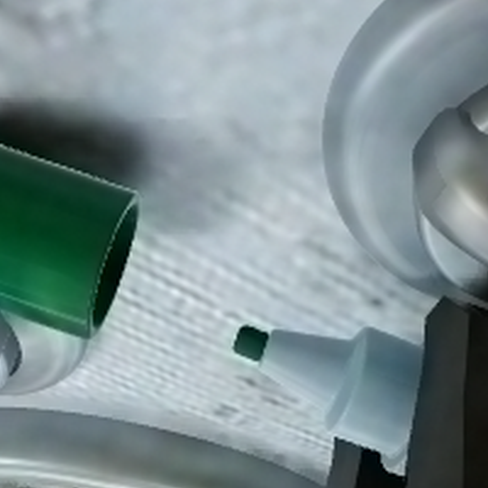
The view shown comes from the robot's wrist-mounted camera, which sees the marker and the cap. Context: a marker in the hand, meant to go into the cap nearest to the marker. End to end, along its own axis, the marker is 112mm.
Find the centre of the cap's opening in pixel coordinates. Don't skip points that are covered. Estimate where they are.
[115, 266]
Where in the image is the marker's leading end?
[236, 337]
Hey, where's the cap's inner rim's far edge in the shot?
[123, 270]
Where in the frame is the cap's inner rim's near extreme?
[105, 261]
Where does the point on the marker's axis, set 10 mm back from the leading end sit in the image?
[316, 368]
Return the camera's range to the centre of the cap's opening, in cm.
7.8 cm
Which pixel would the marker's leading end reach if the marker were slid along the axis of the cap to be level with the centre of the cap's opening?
[110, 296]
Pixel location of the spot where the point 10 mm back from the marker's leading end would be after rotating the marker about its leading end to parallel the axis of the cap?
[317, 363]
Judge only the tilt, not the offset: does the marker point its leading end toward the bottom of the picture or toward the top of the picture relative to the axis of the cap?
Up
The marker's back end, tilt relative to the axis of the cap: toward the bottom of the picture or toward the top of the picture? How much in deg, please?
3° down
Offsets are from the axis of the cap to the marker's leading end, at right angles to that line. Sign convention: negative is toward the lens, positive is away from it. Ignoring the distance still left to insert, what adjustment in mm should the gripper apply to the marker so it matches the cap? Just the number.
-3.0
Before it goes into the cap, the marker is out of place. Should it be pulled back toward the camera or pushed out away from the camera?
Pulled back
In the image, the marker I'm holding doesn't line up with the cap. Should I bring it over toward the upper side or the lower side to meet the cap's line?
upper
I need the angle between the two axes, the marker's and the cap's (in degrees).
4
